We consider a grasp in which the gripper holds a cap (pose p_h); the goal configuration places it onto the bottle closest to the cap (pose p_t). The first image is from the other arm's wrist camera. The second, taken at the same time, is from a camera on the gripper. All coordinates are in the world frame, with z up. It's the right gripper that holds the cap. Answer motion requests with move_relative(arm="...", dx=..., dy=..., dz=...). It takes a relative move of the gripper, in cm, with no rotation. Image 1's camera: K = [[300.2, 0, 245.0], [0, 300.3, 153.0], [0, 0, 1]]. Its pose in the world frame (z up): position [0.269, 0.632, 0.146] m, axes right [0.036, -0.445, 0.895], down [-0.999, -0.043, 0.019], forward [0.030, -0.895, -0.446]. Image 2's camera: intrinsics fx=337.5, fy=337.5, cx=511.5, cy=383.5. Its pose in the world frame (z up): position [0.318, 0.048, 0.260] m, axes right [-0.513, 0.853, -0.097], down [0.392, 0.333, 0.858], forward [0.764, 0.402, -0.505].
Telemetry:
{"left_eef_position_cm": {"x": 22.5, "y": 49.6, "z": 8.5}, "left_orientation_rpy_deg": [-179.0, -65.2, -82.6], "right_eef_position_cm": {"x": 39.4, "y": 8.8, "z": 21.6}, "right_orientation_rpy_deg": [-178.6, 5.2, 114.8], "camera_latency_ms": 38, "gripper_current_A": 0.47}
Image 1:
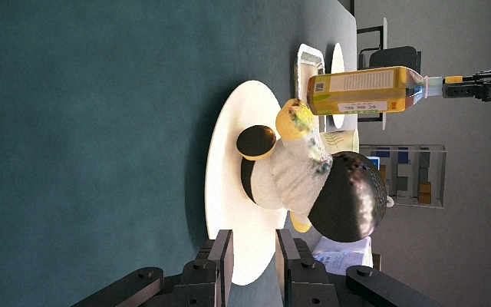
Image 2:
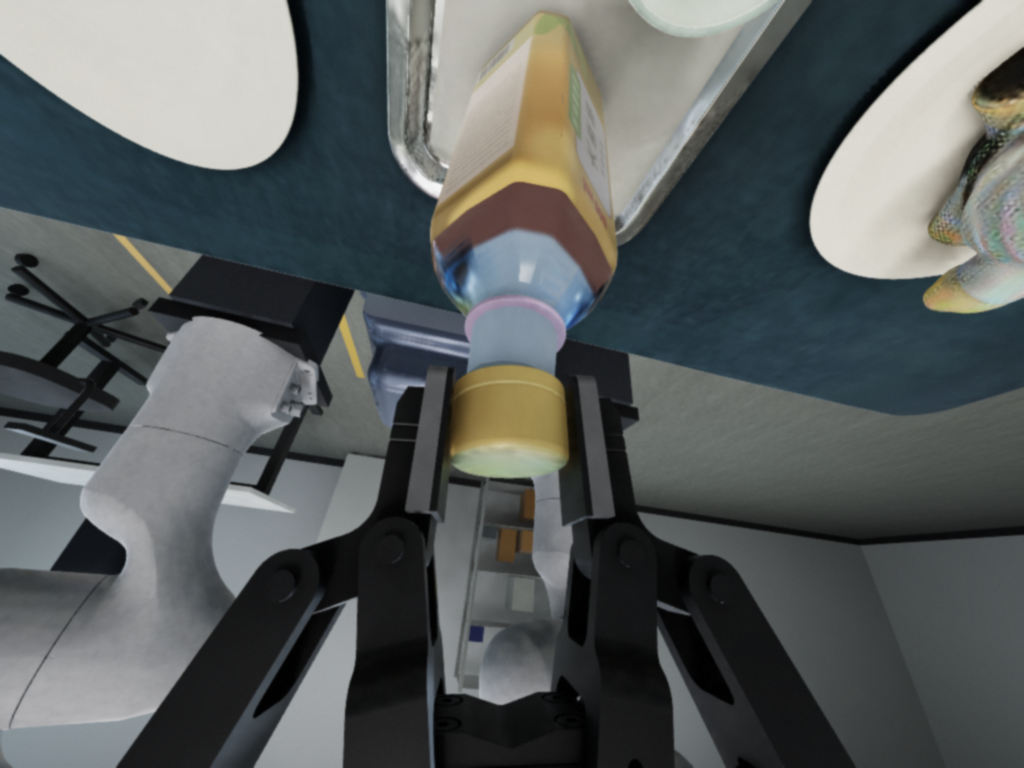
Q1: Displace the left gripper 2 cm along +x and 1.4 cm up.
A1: move_relative(arm="left", dx=2.0, dy=0.0, dz=1.4)

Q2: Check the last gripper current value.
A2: 0.47 A
